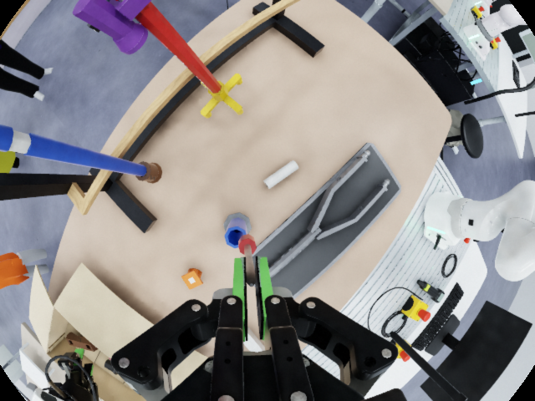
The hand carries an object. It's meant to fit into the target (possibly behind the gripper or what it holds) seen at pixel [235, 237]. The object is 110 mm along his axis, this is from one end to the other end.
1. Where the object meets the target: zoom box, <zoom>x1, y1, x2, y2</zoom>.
<zoom>190, 180, 290, 280</zoom>
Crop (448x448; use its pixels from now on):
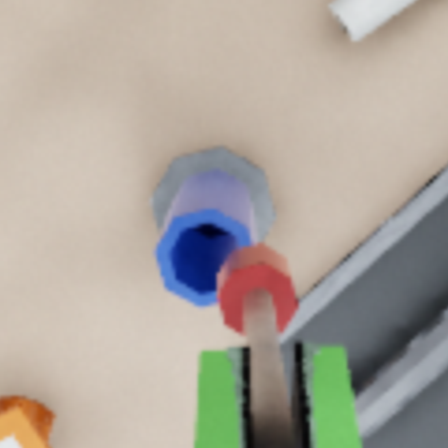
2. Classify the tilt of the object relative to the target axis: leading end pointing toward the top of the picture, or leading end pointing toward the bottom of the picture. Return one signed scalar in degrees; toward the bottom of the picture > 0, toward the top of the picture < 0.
0
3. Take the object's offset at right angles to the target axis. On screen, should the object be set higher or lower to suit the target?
lower
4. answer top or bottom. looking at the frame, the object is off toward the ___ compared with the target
top
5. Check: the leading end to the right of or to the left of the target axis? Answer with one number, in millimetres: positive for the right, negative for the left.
+15
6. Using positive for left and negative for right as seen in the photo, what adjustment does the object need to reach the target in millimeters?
+15 mm
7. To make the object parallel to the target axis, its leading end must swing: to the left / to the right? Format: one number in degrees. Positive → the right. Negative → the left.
0
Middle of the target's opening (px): (206, 258)
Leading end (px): (255, 279)
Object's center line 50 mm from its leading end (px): (262, 342)
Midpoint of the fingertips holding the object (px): (271, 409)
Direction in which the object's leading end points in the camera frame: [-0.12, -0.07, 0.99]
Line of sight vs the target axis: 14 deg
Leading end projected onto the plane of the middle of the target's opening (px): (253, 235)
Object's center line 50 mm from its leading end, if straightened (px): (260, 343)
